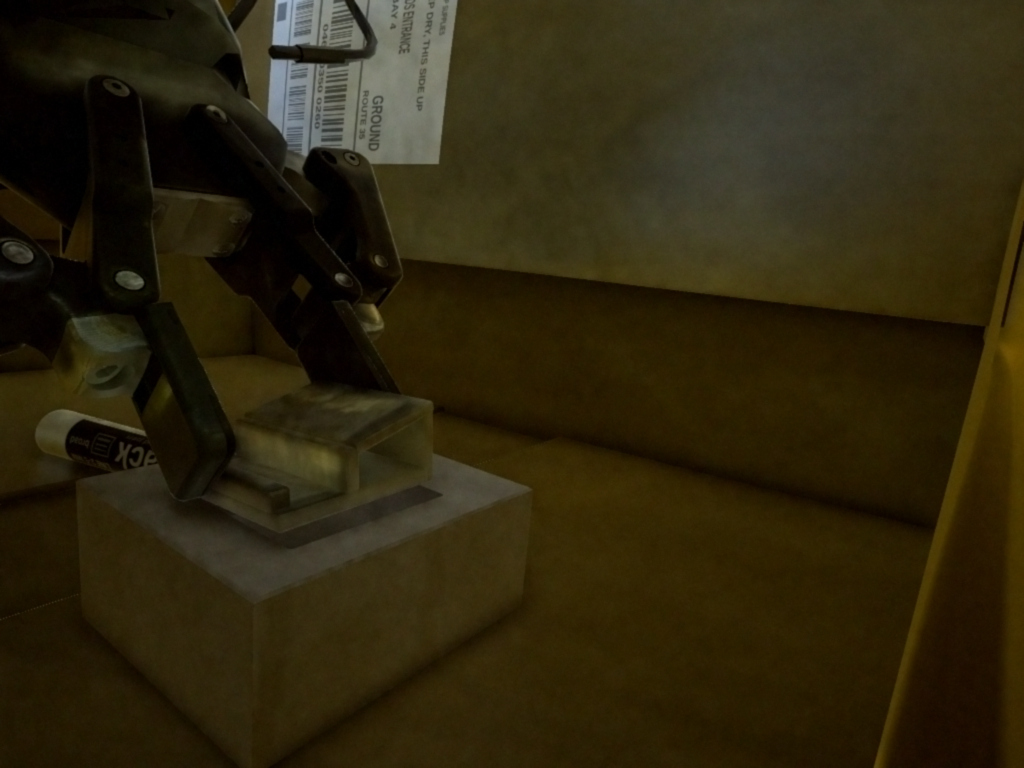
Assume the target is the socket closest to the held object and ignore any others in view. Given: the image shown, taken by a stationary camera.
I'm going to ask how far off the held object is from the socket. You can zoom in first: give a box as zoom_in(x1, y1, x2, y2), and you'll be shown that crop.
zoom_in(70, 250, 540, 720)
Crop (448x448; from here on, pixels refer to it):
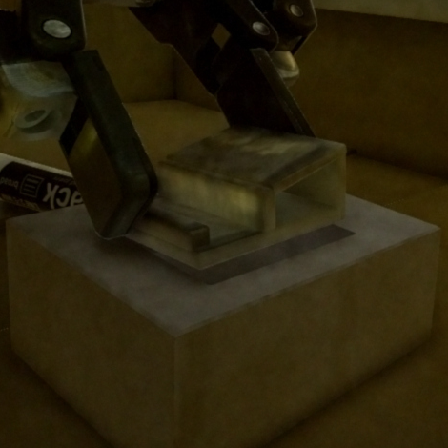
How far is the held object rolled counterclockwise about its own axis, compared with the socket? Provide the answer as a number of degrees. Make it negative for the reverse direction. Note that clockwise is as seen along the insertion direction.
0
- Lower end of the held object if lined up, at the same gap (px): (232, 219)
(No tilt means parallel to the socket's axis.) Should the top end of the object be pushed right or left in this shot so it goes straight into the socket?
Right.
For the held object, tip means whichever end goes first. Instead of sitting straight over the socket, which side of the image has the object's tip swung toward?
Right
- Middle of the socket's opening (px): (232, 228)
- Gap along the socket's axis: 2.3 mm
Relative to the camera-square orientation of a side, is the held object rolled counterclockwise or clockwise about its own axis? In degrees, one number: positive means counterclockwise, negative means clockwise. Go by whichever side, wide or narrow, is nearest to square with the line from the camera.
35
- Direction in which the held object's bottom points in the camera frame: [-0.02, 0.98, 0.18]
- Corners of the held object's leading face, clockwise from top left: (94, 224), (240, 188), (347, 219), (199, 272)
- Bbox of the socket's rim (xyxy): [100, 189, 357, 286]
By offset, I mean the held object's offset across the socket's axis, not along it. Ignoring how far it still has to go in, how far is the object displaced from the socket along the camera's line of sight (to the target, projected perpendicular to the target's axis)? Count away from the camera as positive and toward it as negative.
-1.7 mm
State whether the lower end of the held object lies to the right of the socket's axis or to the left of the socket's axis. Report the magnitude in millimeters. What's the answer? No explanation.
Left, 2.1 mm
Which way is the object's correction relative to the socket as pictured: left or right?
Right
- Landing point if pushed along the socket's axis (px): (223, 231)
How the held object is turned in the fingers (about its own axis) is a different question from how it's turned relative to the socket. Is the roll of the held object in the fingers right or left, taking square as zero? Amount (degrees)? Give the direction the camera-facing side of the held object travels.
0°
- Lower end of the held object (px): (223, 222)
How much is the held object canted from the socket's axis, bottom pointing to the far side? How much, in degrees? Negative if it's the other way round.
-3
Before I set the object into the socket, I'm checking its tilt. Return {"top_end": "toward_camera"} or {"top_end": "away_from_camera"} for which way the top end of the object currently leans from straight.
{"top_end": "away_from_camera"}
